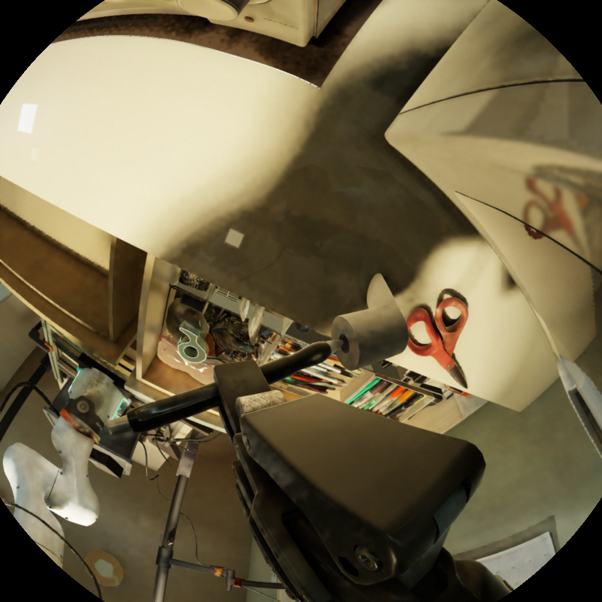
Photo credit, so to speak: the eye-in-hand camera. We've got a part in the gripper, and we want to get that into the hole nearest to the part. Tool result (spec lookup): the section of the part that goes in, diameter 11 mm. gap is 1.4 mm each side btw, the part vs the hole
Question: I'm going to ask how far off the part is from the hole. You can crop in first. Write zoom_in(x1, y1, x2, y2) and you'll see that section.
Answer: zoom_in(280, 280, 380, 380)
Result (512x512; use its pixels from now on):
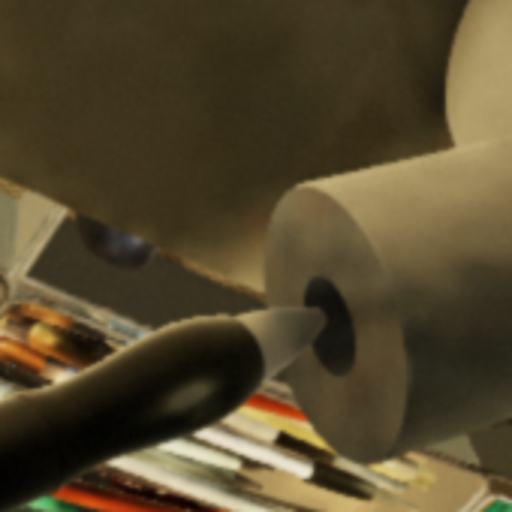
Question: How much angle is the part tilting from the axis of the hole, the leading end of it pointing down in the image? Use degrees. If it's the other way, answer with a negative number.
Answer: -7
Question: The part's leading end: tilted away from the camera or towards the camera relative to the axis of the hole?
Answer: Away
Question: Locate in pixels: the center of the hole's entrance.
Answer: [329, 327]
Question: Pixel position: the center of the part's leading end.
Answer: [320, 316]
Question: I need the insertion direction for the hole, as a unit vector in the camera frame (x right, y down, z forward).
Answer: [0.93, -0.17, 0.32]
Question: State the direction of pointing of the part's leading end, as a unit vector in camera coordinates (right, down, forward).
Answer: [0.76, -0.18, 0.63]
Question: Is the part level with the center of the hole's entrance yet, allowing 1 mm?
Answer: Yes
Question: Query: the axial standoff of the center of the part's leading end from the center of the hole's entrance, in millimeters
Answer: 0.6
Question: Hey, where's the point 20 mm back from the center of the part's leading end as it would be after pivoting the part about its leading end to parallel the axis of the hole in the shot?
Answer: [181, 353]
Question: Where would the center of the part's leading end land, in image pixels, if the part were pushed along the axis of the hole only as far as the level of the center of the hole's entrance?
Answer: [324, 315]
